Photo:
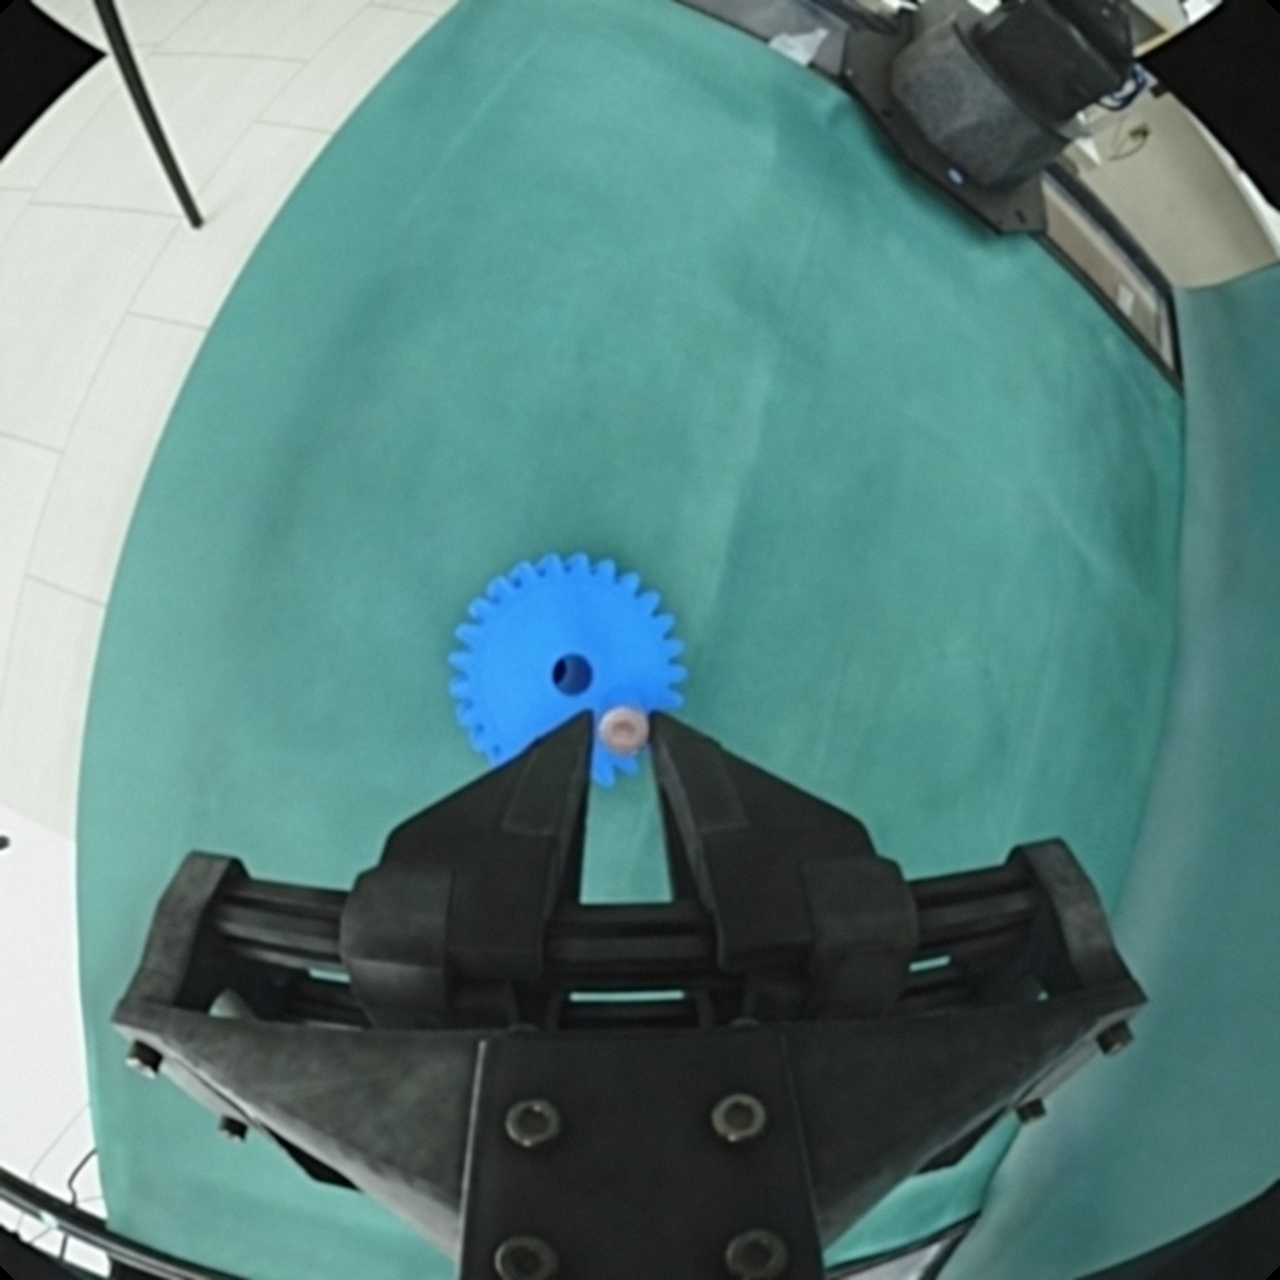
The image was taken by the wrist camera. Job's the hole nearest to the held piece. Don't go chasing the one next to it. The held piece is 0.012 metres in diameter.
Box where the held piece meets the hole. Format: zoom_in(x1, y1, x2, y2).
zoom_in(540, 600, 740, 800)
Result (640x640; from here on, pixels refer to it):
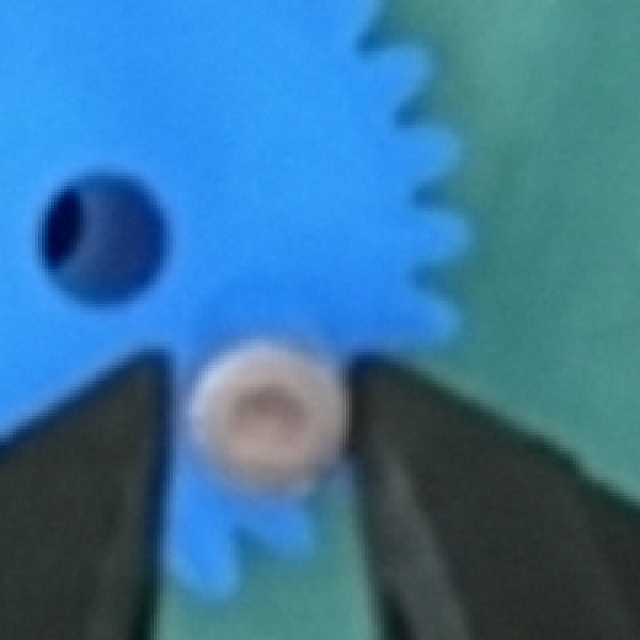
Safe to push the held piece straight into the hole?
Not yet. Swing the held piece's rear end 14.7° to the right, pivoting on its leading end. Shift the held piece 11 mm to the left and 9 mm toward the top of the picture. Then guide it straight in.
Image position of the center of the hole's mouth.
(105, 239)
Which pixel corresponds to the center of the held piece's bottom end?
(253, 337)
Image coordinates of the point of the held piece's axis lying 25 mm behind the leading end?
(261, 373)
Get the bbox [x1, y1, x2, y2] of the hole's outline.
[41, 174, 169, 305]
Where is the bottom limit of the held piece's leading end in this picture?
(253, 398)
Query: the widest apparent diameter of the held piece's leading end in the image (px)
123
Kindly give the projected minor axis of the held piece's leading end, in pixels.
121
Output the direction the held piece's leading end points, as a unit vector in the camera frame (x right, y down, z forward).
[-0.06, -0.02, 1.00]
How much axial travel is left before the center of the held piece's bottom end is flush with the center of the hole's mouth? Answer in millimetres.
Hard to tell from nearly end-on: roughly 1 to 22 mm. A look from the side would help.
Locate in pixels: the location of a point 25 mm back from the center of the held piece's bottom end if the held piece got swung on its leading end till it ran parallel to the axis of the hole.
(335, 366)
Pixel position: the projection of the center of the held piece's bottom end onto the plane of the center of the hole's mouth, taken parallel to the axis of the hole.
(210, 321)
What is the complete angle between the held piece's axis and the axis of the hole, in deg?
14.8
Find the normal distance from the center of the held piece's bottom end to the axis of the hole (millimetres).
14
